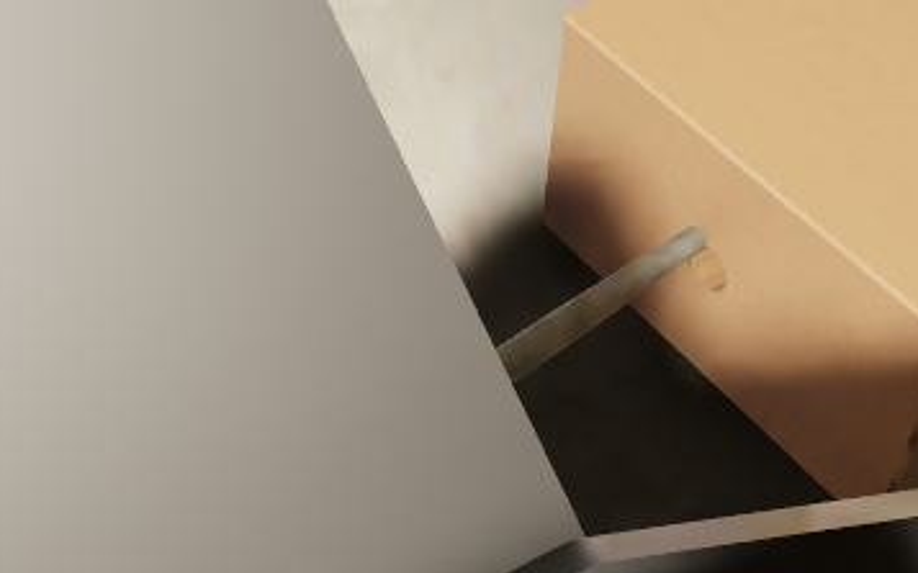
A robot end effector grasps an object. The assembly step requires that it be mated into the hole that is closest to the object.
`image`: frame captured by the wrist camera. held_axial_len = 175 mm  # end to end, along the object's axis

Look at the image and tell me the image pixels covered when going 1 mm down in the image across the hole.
8.6
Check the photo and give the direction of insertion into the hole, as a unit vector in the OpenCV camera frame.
[0.84, -0.48, 0.24]
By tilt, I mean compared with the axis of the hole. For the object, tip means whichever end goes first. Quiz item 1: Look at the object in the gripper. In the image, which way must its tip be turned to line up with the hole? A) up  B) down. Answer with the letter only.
B
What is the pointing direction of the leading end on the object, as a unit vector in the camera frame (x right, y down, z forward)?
[0.79, -0.52, 0.33]
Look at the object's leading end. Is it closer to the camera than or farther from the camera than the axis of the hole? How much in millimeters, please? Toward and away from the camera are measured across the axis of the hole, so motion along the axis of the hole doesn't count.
2.6 mm closer
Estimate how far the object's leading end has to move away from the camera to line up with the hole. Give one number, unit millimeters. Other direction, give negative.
2.6
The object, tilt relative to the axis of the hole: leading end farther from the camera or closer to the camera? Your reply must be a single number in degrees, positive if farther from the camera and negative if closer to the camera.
5
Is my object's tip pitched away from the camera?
Yes.
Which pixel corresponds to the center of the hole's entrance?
[708, 269]
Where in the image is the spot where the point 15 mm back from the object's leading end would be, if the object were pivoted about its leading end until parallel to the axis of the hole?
[592, 296]
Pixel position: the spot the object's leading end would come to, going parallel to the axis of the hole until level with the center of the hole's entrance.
[703, 233]
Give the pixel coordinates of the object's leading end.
[696, 237]
